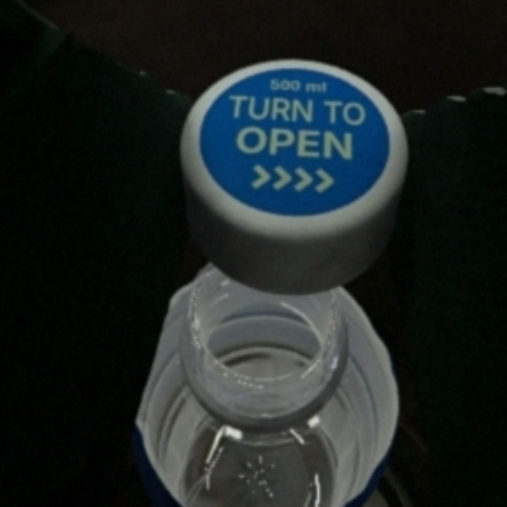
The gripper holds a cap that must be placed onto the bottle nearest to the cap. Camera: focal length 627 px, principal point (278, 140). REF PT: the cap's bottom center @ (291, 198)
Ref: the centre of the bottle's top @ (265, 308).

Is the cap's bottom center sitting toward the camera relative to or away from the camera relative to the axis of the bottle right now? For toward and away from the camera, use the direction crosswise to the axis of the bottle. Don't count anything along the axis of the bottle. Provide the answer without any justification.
away
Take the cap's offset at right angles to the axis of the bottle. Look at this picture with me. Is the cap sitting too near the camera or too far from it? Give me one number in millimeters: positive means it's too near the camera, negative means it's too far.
-10.2 mm
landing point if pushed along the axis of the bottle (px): (286, 251)
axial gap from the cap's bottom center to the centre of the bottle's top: 17.5 mm
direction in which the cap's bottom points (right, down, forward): [-0.02, 0.63, 0.78]
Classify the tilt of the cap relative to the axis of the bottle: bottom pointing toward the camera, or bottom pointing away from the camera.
toward
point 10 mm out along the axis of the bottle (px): (265, 282)
